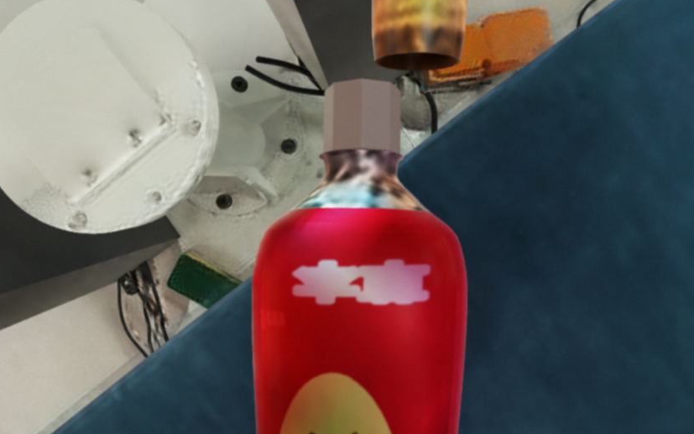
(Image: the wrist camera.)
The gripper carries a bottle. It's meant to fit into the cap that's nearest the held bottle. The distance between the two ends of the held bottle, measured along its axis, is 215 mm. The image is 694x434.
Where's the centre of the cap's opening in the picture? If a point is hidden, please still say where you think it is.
[416, 62]
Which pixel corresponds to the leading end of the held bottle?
[362, 91]
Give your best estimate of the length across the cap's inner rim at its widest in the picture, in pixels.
80 px
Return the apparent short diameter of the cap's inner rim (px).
18 px
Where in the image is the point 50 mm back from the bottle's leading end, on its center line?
[359, 243]
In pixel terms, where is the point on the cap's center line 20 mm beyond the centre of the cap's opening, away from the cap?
[414, 123]
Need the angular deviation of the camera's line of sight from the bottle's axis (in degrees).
72°
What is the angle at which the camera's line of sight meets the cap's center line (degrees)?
78°
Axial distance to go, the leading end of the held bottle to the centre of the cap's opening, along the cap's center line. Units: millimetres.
10.0 mm
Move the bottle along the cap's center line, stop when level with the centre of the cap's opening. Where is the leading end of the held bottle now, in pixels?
[363, 60]
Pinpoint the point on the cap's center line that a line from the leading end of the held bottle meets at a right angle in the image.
[415, 92]
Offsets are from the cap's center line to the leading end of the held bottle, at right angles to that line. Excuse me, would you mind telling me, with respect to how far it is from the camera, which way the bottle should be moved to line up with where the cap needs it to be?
Farther from the camera
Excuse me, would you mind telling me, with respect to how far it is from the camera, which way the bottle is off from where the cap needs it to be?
Too near the camera
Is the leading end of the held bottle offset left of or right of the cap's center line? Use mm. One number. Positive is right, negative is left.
-17.5
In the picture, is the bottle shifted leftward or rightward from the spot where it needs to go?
It's shifted leftward.
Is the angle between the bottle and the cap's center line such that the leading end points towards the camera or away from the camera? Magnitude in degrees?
Away, 8°
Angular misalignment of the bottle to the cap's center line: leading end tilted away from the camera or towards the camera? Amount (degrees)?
Away, 8°
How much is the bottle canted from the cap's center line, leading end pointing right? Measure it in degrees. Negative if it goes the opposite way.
-1
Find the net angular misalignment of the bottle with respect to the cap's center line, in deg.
9°
